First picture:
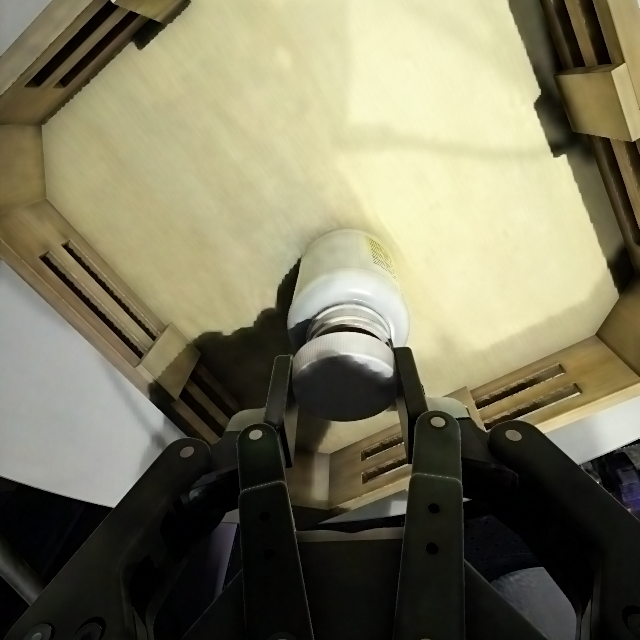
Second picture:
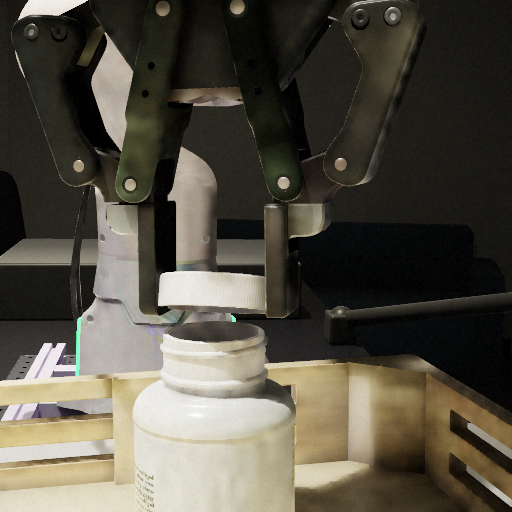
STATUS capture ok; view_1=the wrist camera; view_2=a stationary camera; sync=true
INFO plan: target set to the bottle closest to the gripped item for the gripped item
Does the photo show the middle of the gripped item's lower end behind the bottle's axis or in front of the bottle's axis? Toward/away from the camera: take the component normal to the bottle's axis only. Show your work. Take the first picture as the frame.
The first picture: leading end at (344, 368), bottle at (349, 361)
The second picture: leading end at (217, 309), bottle at (213, 331)
Let g be the gap along the axis, d the offset away from the first picture's camera, and s the offset to the right in the first picture
s ≈ -2.1 mm
In the first picture it looks 2.9 mm out along the axis: 0.56 g + 0.83 d + 0.01 s = 2.9
In the second picture it looks 7.4 mm out along the axis: 0.98 g + 0.2 d + 0.07 s = 7.4
Solving: g = 8.1 mm, d = -1.9 mm
Answer: In front
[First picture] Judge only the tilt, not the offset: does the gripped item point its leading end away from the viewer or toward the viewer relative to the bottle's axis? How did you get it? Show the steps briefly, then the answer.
Leading end at (344, 368)
10 mm back along its center line: (345, 389)
If it were straight, that would be at (344, 384)
The difference has a component of 5.5 px away from the viewer
At about 2.18 px/mm, that's 5.5 / 2.18 = 2.5 mm
Its back end leans asin(2.5 / 10) = 14° that way, so its leading end points toward the viewer
Answer: Toward
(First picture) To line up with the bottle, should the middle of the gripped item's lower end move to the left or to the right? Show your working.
Leading end at (344, 368), bottle at (349, 361)
Gap along the axis ≈ 8.1 mm
Pushed straight on, it lands at (344, 357)
Its miss has a component of 5.1 px to the left
Scale that way ≈ 2.47 px/mm
Offset = 5.1 / 2.47 = 2.1 mm
Answer: Right
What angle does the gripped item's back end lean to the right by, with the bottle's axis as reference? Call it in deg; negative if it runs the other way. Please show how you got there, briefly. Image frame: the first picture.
Leading end at (344, 368)
10 mm back along its center line: (345, 389)
If it were straight, that would be at (344, 384)
The difference has a component of 0.7 px to the right
At about 2.71 px/mm, that's 0.7 / 2.71 = 0.3 mm
Its back end leans asin(0.3 / 10) = 2° that way, so its leading end points to the left
Answer: 2
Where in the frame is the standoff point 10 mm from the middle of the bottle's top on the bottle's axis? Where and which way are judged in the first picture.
(349, 375)
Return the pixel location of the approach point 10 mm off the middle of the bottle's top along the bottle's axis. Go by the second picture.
(213, 302)
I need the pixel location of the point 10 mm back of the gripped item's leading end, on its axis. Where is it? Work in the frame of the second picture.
(218, 280)
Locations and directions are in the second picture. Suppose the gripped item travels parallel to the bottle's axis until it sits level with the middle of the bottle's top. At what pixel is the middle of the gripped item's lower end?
(217, 332)
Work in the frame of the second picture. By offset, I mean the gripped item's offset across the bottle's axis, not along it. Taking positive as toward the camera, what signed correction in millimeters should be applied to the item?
-2.5 mm
